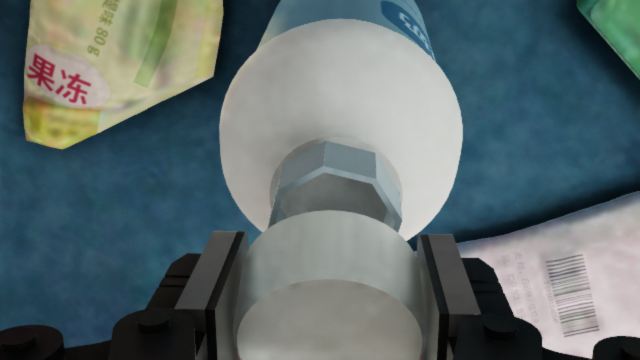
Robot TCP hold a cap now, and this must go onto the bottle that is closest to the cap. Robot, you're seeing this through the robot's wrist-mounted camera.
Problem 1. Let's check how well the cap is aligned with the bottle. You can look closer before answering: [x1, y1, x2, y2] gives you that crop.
[200, 30, 530, 360]
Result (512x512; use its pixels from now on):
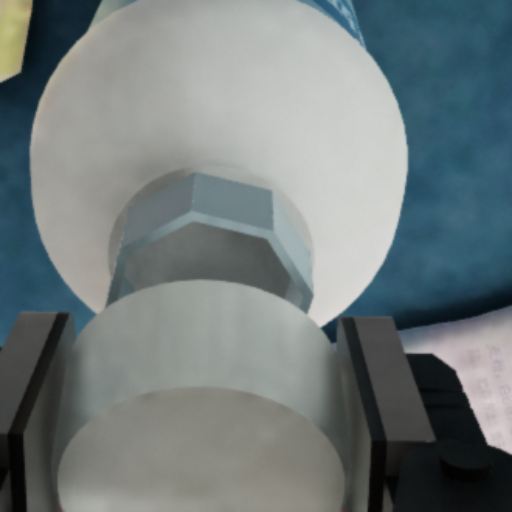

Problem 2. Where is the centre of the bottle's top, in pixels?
(207, 306)

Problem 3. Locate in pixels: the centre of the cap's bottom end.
(202, 386)

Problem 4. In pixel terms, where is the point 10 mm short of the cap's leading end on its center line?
(201, 443)

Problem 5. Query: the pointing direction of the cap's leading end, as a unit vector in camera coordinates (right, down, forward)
[0.02, -0.60, 0.80]

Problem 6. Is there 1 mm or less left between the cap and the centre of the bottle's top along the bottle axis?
No

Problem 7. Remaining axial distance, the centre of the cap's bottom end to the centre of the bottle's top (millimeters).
18 mm

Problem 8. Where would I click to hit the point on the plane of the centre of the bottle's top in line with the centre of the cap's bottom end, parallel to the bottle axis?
(207, 317)

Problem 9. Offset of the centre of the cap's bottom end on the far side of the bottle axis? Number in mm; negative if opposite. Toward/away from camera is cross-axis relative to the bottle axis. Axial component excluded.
2

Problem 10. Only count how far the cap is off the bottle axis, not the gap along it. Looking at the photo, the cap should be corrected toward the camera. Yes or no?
Yes

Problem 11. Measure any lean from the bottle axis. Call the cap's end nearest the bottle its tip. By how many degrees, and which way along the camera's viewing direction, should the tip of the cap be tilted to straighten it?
10.7° away from the camera

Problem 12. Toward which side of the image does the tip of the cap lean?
Left

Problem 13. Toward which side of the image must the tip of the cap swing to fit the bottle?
Right
